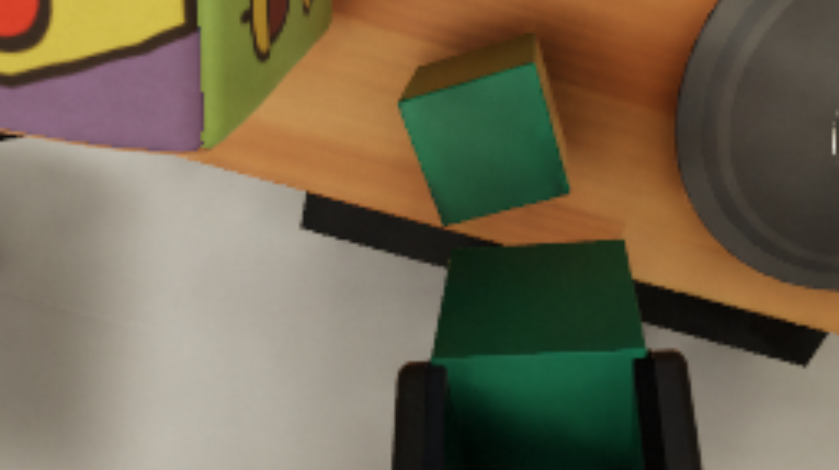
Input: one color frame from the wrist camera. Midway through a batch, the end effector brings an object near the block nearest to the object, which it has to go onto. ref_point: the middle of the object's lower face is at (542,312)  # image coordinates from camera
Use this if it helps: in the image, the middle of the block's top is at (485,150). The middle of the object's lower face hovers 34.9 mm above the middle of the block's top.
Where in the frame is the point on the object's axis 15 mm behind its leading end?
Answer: (543,366)
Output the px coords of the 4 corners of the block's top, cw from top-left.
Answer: (394,102), (534,61), (571,195), (442,228)
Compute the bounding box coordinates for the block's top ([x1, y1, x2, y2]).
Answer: [394, 61, 571, 228]
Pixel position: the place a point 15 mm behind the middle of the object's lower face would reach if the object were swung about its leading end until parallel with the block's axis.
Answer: (542,362)
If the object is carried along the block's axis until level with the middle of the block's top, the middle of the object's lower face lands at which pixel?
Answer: (541,226)
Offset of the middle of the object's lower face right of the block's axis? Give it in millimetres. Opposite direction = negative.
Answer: 13
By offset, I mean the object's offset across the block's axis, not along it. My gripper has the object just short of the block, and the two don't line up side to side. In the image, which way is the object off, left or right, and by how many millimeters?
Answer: Right, 13 mm
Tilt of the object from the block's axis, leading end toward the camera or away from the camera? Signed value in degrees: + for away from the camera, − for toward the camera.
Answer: -3
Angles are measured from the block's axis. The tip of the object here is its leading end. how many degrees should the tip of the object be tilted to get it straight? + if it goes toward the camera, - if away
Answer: -3°
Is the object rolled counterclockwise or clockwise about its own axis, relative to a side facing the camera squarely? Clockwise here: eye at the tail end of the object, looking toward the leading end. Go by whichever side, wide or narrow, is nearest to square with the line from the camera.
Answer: Counterclockwise
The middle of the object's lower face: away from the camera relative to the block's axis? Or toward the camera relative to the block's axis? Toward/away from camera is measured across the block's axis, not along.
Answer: Away
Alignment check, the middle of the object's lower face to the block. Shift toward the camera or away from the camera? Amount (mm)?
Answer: Toward, 17 mm
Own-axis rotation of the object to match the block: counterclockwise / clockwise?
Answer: Counterclockwise
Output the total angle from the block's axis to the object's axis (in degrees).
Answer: 3°
